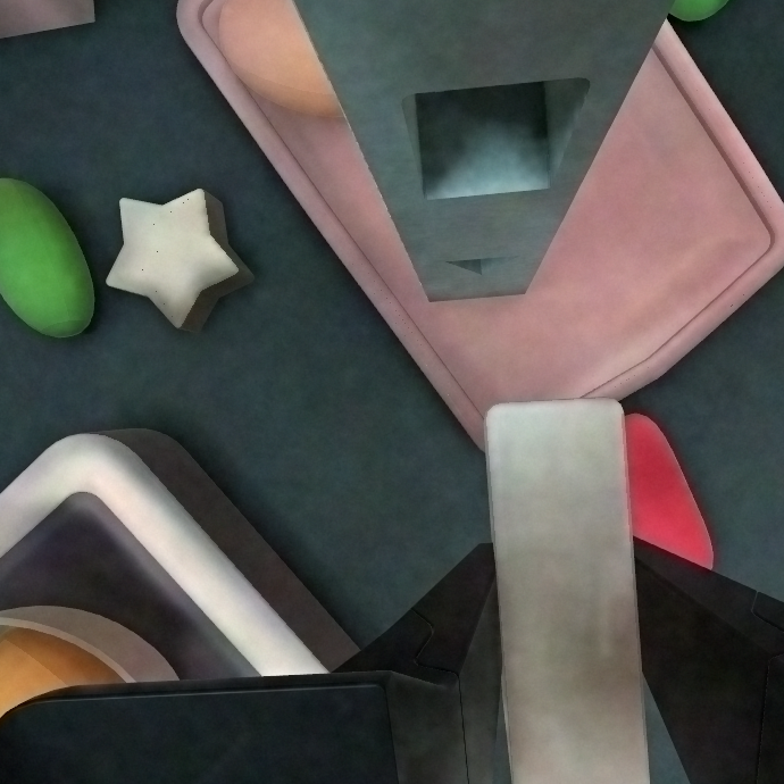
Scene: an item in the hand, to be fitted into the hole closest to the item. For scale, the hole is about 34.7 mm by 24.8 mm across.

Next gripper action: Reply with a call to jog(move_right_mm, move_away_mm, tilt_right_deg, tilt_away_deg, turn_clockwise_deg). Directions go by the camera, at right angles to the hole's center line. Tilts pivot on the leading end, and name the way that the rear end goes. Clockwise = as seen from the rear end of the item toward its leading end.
jog(-5.5, -15.9, 1, 3, 1)

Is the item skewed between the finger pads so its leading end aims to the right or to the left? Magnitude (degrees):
0°

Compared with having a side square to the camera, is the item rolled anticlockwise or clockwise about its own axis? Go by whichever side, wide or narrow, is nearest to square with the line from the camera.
Clockwise
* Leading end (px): (541,402)
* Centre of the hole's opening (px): (491,151)
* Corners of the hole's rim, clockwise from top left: (398,92), (593,76), (550,189), (424,200)
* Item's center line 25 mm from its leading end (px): (549,527)
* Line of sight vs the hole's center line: 65°
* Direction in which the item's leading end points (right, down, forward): [-0.07, -1.00, -0.03]
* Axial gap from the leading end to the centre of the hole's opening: 41.1 mm
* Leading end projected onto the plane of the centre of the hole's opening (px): (525,187)
